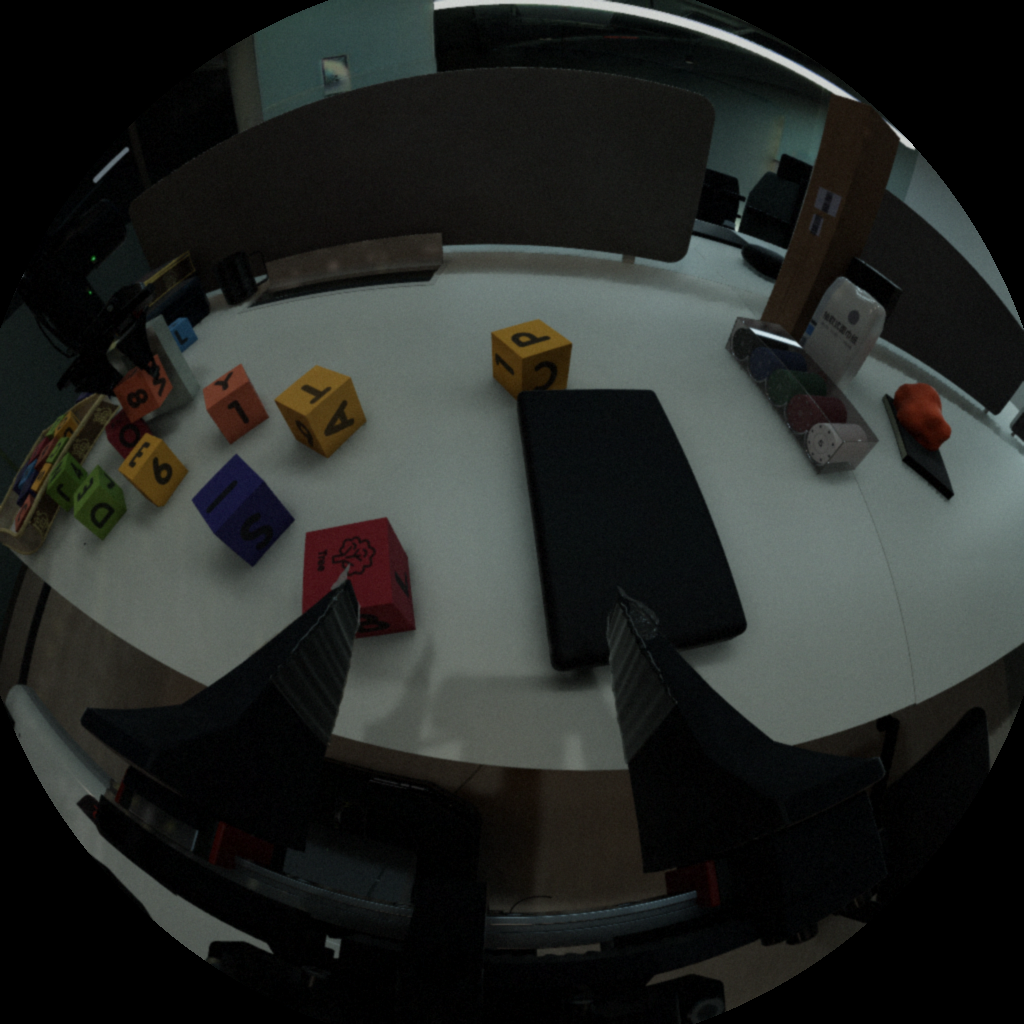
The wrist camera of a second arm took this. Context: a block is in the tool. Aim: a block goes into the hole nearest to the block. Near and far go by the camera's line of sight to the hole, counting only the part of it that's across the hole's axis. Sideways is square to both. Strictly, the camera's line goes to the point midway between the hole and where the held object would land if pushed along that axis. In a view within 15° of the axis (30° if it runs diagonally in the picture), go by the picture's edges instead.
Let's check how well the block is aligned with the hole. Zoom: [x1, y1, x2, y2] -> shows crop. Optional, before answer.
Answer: [90, 290, 200, 400]
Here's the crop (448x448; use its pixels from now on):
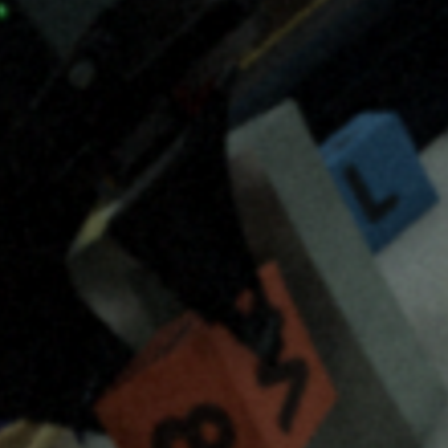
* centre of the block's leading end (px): [247, 362]
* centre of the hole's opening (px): [209, 307]
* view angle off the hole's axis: 44 deg
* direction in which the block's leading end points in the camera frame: [-0.39, -0.69, 0.61]
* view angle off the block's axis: 34 deg
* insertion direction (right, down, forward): [-0.25, -0.82, 0.52]
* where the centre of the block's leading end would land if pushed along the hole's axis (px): [268, 330]
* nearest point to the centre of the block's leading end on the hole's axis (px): [187, 339]

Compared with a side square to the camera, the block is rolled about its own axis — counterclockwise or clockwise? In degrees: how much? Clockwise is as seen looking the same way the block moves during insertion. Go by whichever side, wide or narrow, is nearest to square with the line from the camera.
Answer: clockwise, 19 deg

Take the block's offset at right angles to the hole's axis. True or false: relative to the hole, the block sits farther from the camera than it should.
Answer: False

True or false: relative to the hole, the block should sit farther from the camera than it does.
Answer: True

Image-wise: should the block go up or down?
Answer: Up

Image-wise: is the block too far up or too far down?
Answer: Too far down

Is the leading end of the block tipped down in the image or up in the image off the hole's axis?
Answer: down

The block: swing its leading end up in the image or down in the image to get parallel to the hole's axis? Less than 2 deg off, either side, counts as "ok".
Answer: up

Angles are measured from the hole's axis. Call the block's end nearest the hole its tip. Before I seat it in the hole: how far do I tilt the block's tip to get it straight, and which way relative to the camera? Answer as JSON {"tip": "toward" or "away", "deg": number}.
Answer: {"tip": "toward", "deg": 11}

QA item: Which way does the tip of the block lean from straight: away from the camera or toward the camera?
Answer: The tip leans 11° away from the camera.

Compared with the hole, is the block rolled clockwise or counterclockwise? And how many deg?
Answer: 0 deg
